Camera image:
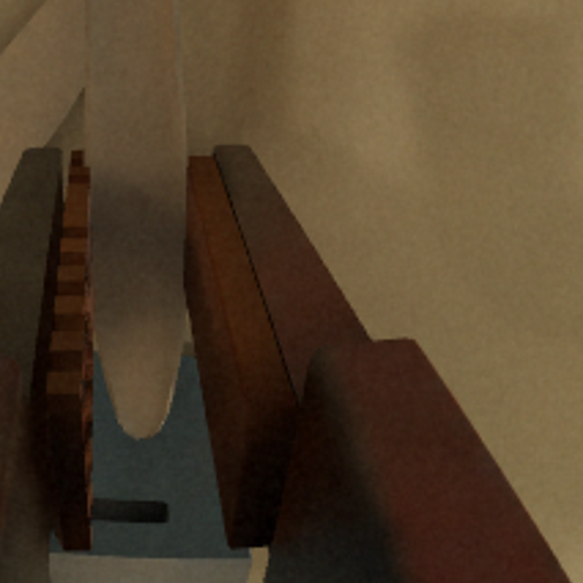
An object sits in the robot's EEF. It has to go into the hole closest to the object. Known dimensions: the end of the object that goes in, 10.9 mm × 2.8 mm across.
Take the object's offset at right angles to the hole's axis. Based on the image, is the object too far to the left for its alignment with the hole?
No
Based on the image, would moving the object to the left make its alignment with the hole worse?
No
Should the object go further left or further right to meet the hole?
left
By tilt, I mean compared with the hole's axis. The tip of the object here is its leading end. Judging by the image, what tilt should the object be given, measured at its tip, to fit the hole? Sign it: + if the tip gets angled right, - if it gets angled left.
-6°
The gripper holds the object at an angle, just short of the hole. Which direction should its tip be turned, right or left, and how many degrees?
Left, 6 degrees
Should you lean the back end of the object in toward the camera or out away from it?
away
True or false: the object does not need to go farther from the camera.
True
